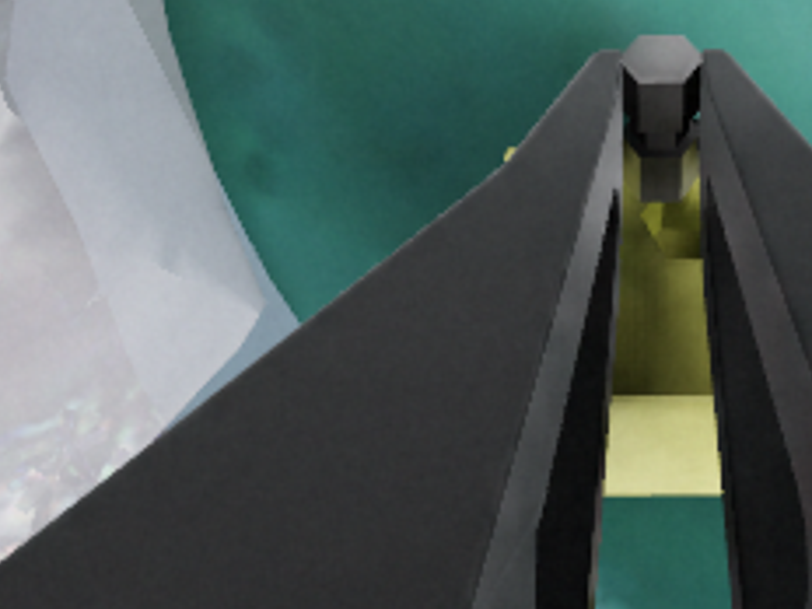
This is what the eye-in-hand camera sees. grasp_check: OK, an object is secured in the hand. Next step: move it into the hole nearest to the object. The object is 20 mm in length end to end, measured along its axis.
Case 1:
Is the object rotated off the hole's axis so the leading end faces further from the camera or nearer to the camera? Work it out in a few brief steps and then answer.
Leading end at (660, 178)
20 mm back along its center line: (661, 53)
If it were straight, that would be at (673, 71)
The difference has a component of 17.2 px further from the camera
At about 6.51 px/mm, that's 17.2 / 6.51 = 2.6 mm
Its tail end leans asin(2.6 / 20) = 7° that way, so its leading end points nearer to the camera
=> nearer
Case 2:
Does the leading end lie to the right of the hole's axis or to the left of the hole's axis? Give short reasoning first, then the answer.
Leading end at (660, 178), hole at (692, 216)
Gap along the axis ≈ 3.4 mm
Pushed straight in, it lands at (658, 194)
Its miss has a component of 37.2 px to the left
Scale that way ≈ 7.83 px/mm
Offset = 37.2 / 7.83 = 4.8 mm
=> left
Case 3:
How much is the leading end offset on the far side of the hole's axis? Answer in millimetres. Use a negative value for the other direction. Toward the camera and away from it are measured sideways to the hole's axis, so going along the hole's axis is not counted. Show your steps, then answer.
Leading end at (660, 178), hole at (692, 216)
Gap along the axis ≈ 3.4 mm
Pushed straight in, it lands at (658, 194)
Its miss has a component of 17.2 px further from the camera
Scale that way ≈ 6.77 px/mm
Offset = 17.2 / 6.77 = 2.5 mm
=> +2.5
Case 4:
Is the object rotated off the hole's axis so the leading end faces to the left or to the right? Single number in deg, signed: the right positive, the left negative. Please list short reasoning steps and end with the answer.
Leading end at (660, 178)
20 mm back along its center line: (661, 53)
If it were straight, that would be at (673, 71)
The difference has a component of 15.0 px to the left
At about 8.79 px/mm, that's 15.0 / 8.79 = 1.7 mm
Its tail end leans asin(1.7 / 20) = 5° that way, so its leading end points to the right
=> +5
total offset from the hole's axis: 5.4 mm
